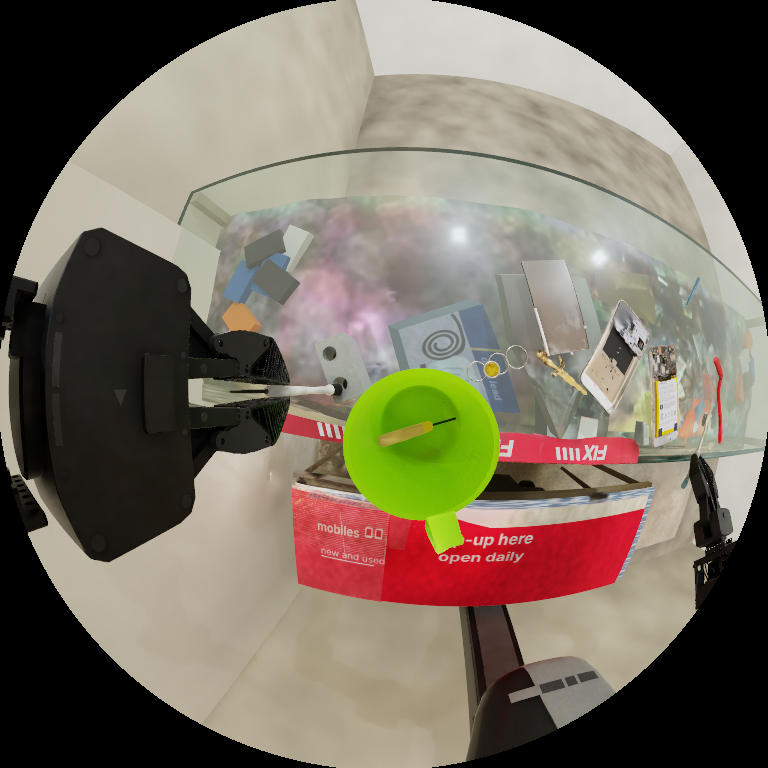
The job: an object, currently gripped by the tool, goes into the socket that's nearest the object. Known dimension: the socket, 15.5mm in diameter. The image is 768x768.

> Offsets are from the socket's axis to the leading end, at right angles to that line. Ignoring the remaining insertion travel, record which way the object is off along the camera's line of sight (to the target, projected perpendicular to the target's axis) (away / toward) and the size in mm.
Away, 2 mm
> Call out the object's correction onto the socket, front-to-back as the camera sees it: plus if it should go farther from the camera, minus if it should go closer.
-2 mm
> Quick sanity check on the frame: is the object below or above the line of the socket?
Below
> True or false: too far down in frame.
True
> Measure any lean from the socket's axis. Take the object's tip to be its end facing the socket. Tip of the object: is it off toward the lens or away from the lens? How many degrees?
Toward the lens, 15.0°
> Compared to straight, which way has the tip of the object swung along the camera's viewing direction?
Toward the camera
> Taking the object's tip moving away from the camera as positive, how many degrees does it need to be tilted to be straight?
15.0°
